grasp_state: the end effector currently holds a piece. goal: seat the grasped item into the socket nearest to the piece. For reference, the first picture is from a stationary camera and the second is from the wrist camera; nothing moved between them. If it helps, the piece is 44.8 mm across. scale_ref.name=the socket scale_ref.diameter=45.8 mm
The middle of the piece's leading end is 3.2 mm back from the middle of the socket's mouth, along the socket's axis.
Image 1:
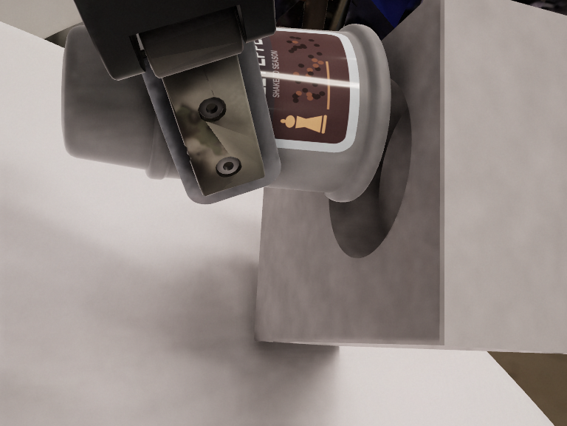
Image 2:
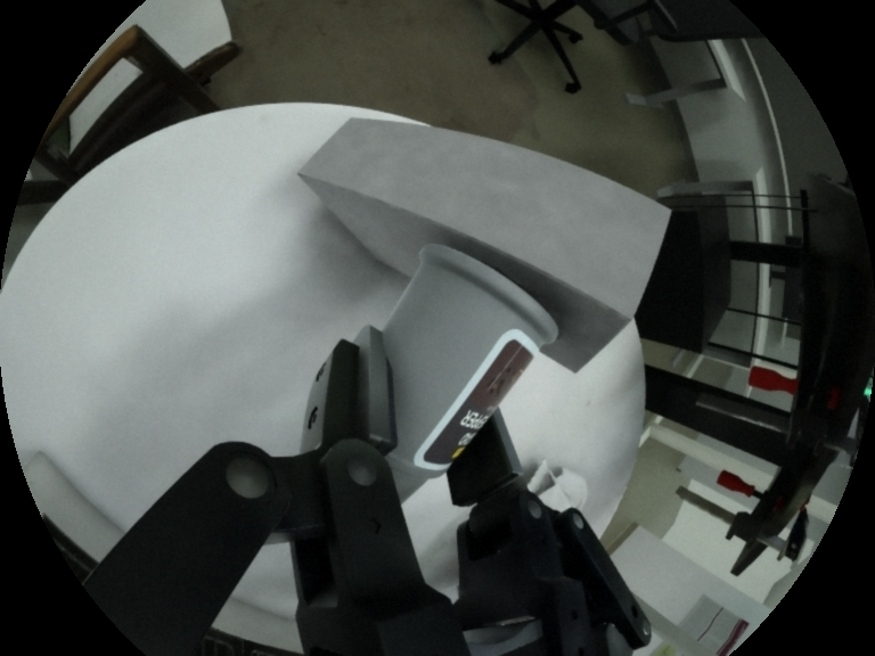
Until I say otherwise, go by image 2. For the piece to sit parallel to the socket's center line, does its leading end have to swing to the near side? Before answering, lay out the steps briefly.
If it were straight, the piece would be seen about 73° from end-on
It's seen about 79° from end-on
Its tail end leans 79 - 73 = 6° to the far side, so its leading end points to the near side
Answer: no
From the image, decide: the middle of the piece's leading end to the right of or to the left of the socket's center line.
left
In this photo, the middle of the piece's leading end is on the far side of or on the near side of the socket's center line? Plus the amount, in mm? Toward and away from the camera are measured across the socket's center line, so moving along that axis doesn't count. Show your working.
Image 2: leading end at (491, 289), socket at (504, 300)
Image 1: leading end at (353, 115), socket at (364, 168)
Let g be the gap along the axis, d the offset away from image 2's camera, and s the offset to the right in image 2
s ≈ -5.0 mm
In image 2 it looks -0.6 mm out along the axis: 0.96 g + 0.28 d + 0.01 s = -0.6
In image 1 it looks -12.9 mm across the axis (down is positive): 1.0 d - 0.03 s = -12.9
Solving: g = 3.2 mm, d = -13.0 mm
Answer: near side, 13.0 mm
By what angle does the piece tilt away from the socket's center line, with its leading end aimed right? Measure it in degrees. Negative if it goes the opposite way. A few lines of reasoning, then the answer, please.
Leading end at (491, 289)
30 mm back along its center line: (431, 377)
If it were straight, that would be at (432, 379)
The difference has a component of 1.7 px left
At about 3.61 px/mm, that's 1.7 / 3.61 = 0.5 mm
Its tail end leans asin(0.5 / 30) = 1° that way, so its leading end points right
Answer: 1
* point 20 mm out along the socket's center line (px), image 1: (290, 156)
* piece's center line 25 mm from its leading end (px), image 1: (259, 108)
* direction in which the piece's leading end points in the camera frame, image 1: [0.96, 0.03, 0.29]
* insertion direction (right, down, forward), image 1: [0.94, 0.12, 0.31]
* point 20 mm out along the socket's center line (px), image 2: (471, 351)
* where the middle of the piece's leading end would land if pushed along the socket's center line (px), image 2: (497, 280)
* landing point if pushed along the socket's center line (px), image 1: (364, 117)
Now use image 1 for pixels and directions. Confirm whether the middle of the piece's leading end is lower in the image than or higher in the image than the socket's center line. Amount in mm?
higher, 12.7 mm
